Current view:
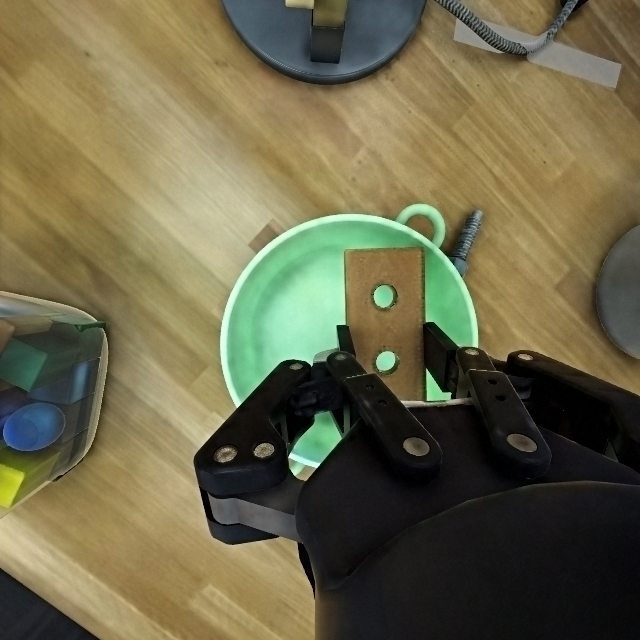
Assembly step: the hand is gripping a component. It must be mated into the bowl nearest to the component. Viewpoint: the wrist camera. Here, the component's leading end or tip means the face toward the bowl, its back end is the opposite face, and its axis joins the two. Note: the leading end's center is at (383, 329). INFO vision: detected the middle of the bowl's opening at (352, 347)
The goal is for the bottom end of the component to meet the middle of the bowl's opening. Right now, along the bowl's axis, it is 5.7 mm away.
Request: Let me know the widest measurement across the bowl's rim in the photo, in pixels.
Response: 249
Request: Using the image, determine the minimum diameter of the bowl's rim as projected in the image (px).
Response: 243
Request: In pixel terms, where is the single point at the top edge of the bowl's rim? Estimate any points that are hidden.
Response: (354, 219)
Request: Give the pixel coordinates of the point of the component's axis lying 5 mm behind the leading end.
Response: (384, 329)
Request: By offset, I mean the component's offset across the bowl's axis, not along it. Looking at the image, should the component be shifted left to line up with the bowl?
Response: Yes
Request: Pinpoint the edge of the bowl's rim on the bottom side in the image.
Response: (351, 466)
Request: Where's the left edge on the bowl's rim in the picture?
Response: (225, 349)
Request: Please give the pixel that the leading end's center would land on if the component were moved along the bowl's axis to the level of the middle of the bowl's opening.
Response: (380, 328)
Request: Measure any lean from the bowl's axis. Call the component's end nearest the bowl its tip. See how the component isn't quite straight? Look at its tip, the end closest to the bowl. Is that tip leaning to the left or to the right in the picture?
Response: Right
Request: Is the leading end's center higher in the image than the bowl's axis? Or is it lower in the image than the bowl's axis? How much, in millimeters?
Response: 11.7 mm higher
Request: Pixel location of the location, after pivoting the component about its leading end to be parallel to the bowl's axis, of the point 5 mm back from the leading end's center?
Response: (385, 330)
